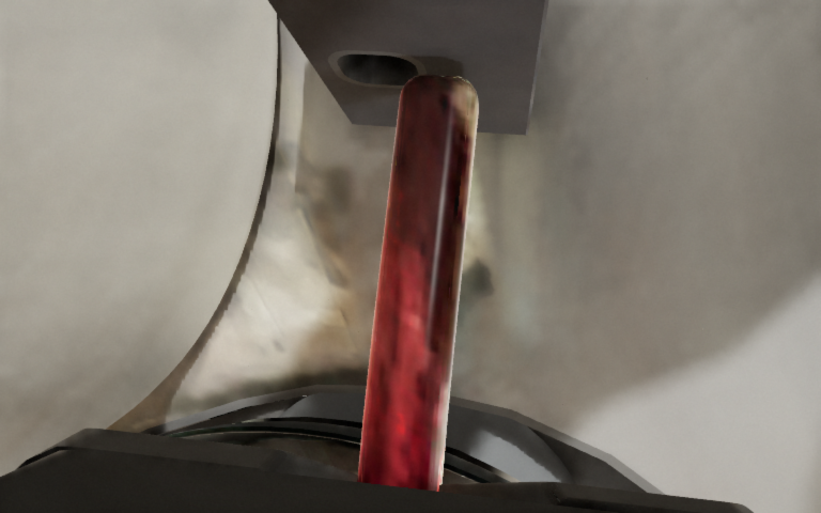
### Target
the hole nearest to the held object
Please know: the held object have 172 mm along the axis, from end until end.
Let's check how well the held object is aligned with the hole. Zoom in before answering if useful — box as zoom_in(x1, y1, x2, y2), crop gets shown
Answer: zoom_in(230, 0, 670, 440)
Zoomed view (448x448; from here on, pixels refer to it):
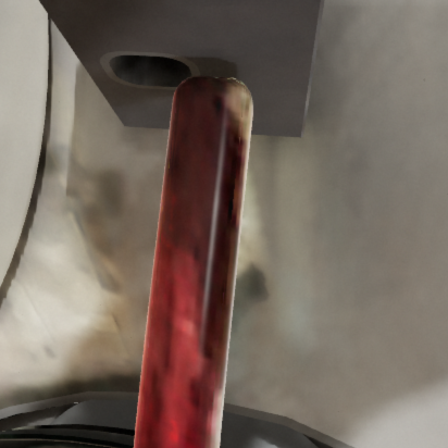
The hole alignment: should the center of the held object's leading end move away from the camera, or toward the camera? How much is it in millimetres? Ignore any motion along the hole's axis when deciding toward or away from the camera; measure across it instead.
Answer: Away, 6.0 mm
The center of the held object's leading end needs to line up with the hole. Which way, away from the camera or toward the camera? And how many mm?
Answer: Away, 6.0 mm
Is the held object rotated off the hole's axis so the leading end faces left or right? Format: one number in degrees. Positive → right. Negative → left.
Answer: 0
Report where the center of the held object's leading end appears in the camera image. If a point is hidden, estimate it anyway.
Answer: (215, 81)
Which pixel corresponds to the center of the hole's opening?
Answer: (151, 71)
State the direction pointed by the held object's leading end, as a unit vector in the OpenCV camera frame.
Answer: [0.10, -0.99, 0.09]
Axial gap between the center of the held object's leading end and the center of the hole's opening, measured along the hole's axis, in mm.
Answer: 2.8 mm
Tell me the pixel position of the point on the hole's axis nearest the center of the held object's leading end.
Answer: (149, 85)
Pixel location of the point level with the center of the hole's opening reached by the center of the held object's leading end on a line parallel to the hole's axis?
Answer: (217, 67)
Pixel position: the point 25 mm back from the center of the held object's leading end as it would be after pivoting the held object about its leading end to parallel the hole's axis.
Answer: (201, 207)
